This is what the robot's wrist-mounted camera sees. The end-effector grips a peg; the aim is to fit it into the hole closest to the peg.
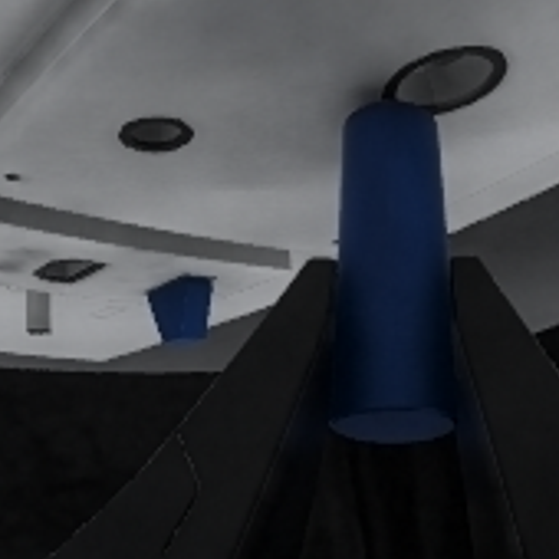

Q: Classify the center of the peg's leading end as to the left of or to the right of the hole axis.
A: Left

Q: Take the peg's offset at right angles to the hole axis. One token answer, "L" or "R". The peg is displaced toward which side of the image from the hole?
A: L

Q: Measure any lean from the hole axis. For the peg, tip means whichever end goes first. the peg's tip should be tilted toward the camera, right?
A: yes

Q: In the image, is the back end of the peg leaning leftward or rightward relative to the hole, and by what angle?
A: Leftward, 8°

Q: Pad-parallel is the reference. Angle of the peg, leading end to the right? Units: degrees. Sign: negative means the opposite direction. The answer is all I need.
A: -1

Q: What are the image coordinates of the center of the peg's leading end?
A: (390, 130)

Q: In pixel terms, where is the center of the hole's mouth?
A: (445, 83)

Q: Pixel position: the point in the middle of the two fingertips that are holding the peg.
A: (402, 270)

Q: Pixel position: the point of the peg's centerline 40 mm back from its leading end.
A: (392, 358)

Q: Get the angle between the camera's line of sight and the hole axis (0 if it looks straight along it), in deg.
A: 62 degrees

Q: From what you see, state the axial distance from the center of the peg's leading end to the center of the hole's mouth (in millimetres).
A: 5.1 mm

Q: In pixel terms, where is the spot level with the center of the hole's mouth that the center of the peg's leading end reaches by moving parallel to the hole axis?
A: (383, 104)

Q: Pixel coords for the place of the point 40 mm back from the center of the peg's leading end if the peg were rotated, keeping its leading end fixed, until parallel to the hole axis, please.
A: (444, 368)
